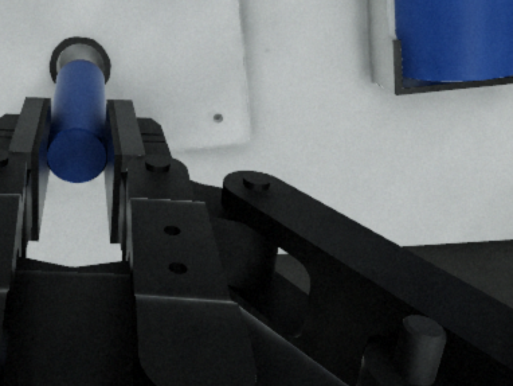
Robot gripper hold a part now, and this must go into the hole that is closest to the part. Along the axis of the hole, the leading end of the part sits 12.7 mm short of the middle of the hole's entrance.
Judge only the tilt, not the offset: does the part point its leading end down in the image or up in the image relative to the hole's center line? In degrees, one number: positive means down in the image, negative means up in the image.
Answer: -11

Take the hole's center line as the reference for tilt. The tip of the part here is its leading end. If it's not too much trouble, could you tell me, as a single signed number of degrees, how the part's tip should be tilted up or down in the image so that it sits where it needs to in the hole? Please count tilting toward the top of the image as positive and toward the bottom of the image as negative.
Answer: -11°

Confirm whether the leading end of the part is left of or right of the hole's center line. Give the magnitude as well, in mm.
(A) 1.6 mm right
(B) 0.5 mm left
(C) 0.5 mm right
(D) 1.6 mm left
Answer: A

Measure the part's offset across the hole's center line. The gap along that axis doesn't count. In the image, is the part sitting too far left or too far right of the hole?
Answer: Right

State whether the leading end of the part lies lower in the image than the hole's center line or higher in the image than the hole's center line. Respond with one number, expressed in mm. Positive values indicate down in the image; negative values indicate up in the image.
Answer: 2.4

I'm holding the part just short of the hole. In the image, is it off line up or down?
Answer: down

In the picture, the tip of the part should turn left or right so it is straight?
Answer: right

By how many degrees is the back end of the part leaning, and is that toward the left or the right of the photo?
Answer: 5°, toward the right.

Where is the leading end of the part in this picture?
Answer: (80, 81)

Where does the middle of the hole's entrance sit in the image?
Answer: (80, 67)

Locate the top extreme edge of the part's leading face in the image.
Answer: (80, 58)

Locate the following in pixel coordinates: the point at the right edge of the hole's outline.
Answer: (104, 68)

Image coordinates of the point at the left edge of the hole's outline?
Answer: (56, 67)

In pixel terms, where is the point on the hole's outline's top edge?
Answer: (80, 43)

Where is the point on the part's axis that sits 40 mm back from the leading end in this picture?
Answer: (77, 137)

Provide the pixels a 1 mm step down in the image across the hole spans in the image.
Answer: 2.8

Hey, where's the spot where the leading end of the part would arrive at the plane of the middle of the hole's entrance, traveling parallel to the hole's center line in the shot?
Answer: (84, 74)
